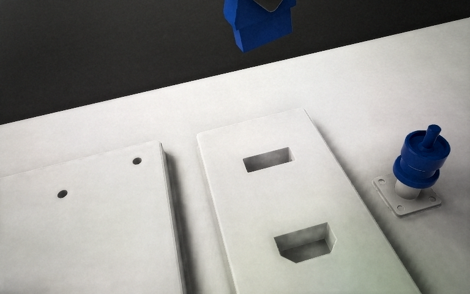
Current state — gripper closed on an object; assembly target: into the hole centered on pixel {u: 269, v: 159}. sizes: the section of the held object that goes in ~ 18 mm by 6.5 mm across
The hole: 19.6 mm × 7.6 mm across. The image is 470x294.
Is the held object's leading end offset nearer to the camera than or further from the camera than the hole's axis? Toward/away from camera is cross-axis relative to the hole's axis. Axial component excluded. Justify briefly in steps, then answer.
Lower end at (264, 38), hole at (269, 159)
Gap along the axis ≈ 42.4 mm
Pushed straight in, it lands at (267, 129)
Its miss has a component of 29.9 px further from the camera
Scale that way ≈ 1.77 px/mm
Offset = 29.9 / 1.77 = 16.9 mm
=> Further

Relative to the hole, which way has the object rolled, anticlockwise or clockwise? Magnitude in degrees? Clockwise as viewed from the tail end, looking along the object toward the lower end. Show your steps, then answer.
Across its lower end, its midline runs from (239, 48) to (287, 28)
Matched to the hole, that would run from (238, 46) to (289, 29)
So it's rolled about 8° anticlockwise
=> 8° anticlockwise

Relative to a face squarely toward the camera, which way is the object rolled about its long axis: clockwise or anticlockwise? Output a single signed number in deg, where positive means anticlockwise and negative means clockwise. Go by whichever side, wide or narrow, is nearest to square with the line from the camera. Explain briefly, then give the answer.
Across its lower end, its midline runs from (239, 48) to (287, 28)
Square to the camera, that would run from (237, 43) to (291, 32)
So it's rolled about 21° anticlockwise
=> +21

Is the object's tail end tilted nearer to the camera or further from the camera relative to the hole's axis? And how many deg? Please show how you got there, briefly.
If it were straight, the object would be seen about 61° from end-on
It's seen about 57° from end-on
Its tail end leans 61 - 57 = 4° nearer to the camera, so its lower end points further from the camera
=> 4° nearer

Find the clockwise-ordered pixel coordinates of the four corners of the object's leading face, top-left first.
(236, 44), (283, 23), (292, 32), (243, 53)

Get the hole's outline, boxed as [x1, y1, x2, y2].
[242, 146, 296, 172]

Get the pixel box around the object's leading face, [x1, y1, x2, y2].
[236, 23, 292, 53]

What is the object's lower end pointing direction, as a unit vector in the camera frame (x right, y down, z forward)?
[0.20, 0.63, 0.75]

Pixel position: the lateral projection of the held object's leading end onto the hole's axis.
(266, 66)
